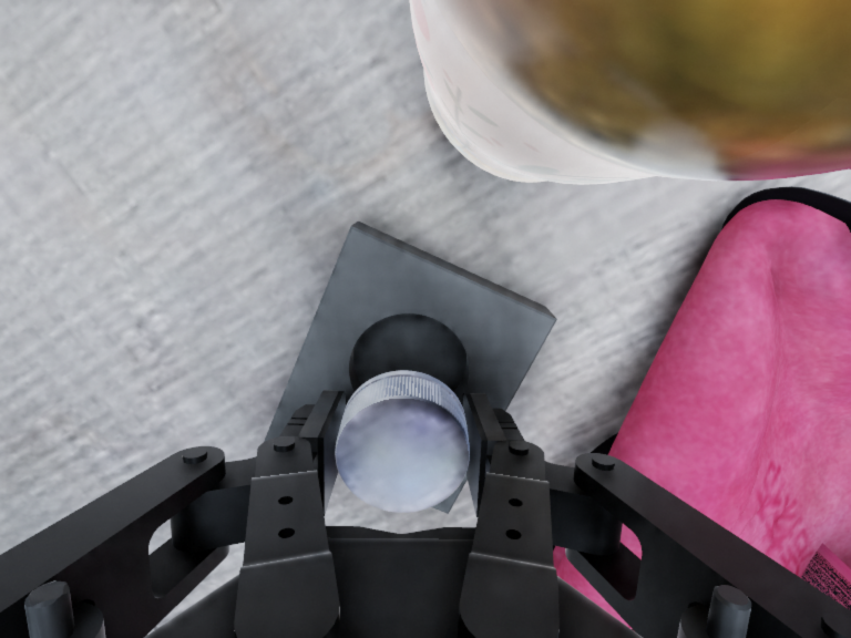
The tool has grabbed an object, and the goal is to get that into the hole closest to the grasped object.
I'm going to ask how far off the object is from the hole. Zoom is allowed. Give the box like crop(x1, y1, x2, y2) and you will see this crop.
crop(240, 230, 590, 580)
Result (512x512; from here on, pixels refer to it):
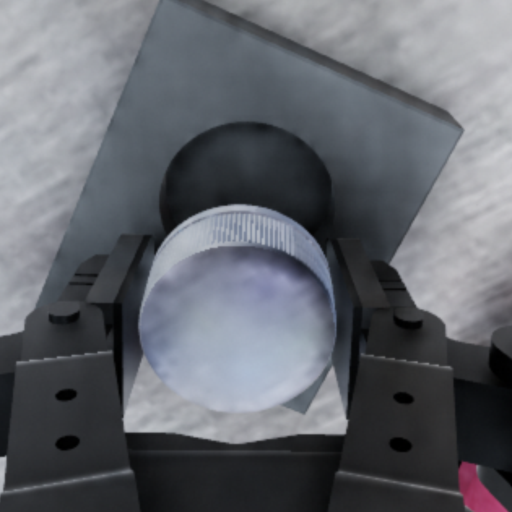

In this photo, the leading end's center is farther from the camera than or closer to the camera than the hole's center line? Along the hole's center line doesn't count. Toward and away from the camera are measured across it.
Farther

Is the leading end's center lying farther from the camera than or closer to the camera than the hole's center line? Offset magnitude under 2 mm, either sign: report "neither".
Farther

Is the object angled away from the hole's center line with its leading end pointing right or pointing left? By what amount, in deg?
Left, 1°

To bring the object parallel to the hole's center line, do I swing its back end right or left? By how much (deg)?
Left, 1°
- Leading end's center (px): (240, 287)
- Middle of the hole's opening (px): (247, 206)
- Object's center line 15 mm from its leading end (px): (238, 325)
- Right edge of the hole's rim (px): (334, 213)
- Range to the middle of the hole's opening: 16.2 cm
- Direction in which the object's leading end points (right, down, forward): [-0.01, -0.30, 0.95]
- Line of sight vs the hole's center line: 23°

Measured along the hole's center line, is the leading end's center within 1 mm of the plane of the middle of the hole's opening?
No
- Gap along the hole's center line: 12.3 mm
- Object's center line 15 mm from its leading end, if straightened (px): (237, 324)
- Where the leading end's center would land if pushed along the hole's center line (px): (243, 260)
